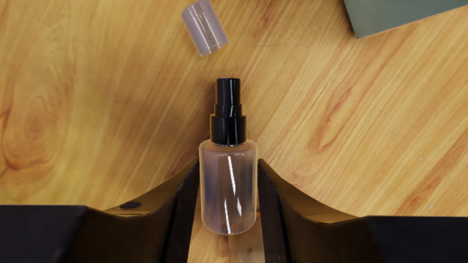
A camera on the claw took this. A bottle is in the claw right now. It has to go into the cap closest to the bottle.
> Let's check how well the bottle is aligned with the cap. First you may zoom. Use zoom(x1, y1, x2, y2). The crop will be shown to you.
zoom(150, 0, 320, 170)
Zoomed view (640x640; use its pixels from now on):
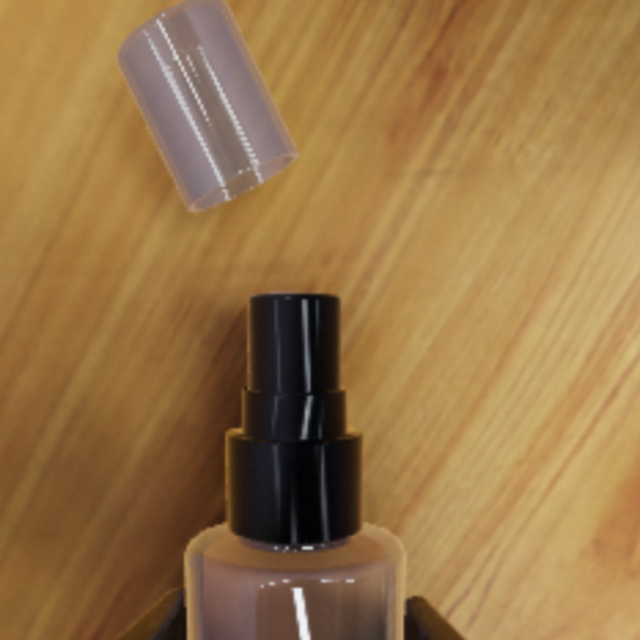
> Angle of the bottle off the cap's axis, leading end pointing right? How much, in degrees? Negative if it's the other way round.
26.2
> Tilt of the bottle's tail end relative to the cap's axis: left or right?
left
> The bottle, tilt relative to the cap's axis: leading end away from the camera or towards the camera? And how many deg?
away, 0.7°
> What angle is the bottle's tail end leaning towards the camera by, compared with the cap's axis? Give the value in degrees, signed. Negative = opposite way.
0.7
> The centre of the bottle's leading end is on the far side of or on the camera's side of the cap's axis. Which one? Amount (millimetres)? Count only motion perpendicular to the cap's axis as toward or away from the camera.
Unclear from this view: somewhere between 7.0 mm to the camera's side and 5.0 mm to the far side. I'd look again from closer, or from another side.
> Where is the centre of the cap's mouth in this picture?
(243, 183)
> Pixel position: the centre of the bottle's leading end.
(294, 294)
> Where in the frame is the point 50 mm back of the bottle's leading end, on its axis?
(295, 597)
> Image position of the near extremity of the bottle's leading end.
(294, 293)
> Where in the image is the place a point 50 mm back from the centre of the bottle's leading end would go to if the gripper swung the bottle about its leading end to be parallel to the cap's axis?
(425, 566)
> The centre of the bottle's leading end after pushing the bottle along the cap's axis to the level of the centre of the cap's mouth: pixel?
(239, 180)
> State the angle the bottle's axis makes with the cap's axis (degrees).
26.2°
